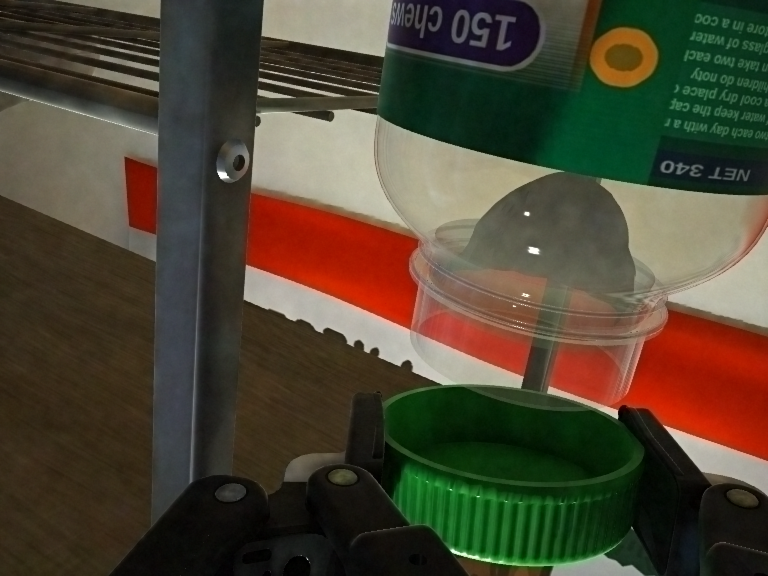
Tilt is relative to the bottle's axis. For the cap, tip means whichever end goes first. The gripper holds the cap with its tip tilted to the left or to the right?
The tip is tilted to the left.

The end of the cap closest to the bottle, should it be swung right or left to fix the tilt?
It should be swung right.

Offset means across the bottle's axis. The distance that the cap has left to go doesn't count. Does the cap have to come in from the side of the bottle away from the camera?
No

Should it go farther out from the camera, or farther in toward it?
Farther out from the camera, 9 mm.

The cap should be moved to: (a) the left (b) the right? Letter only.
a

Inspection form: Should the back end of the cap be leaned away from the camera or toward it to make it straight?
The back end should be leaned 10° away from the camera.

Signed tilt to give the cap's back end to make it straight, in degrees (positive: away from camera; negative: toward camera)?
+10°

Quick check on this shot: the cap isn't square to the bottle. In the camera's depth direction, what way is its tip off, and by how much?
Away from the camera, 10°
